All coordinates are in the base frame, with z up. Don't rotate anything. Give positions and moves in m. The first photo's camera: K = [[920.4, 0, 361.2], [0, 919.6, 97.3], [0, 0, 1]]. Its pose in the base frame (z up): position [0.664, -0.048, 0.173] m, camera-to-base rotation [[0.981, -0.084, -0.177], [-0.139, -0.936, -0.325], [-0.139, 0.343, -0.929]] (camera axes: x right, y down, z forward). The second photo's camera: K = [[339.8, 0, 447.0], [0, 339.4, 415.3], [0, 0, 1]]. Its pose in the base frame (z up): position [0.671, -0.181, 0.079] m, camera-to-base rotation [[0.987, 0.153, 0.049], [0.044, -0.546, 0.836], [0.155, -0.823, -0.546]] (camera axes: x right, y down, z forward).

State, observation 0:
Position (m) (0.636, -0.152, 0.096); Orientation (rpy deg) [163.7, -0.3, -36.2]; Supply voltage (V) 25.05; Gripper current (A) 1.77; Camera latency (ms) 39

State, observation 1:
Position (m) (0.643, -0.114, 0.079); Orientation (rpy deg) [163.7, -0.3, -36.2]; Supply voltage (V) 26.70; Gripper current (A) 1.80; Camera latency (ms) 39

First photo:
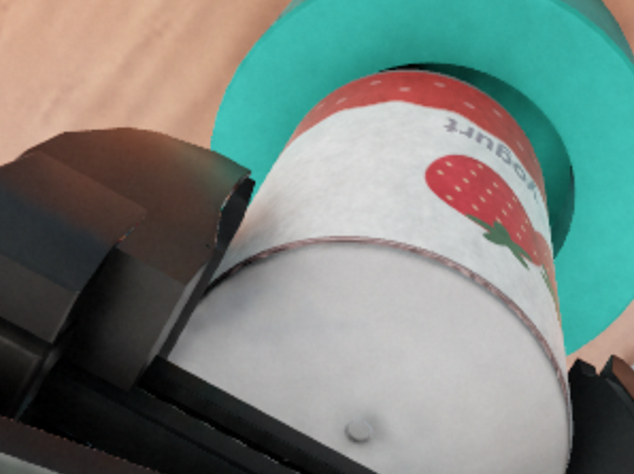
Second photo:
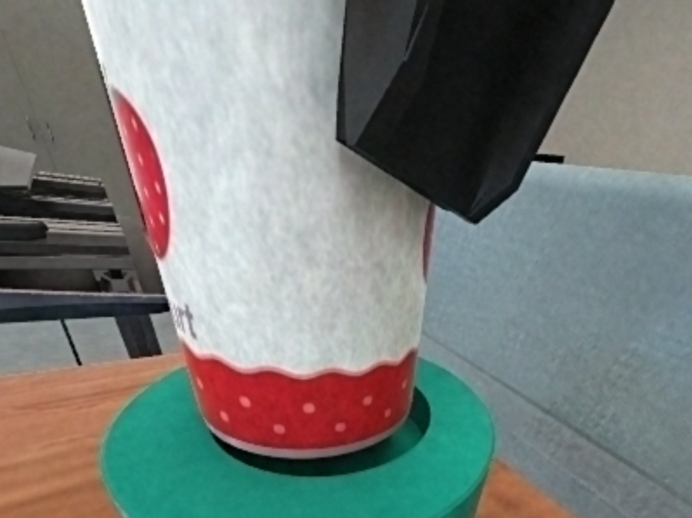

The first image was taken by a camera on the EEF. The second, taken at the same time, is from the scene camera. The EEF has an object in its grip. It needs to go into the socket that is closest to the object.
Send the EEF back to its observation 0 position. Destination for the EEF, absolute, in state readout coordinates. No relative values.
(0.636, -0.152, 0.096)
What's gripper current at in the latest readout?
1.80 A
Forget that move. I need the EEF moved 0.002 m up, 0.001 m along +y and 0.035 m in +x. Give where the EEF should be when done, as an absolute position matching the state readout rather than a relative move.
(0.678, -0.113, 0.081)
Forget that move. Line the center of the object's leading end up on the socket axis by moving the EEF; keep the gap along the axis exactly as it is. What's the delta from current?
(0.004, -0.001, 0.000)
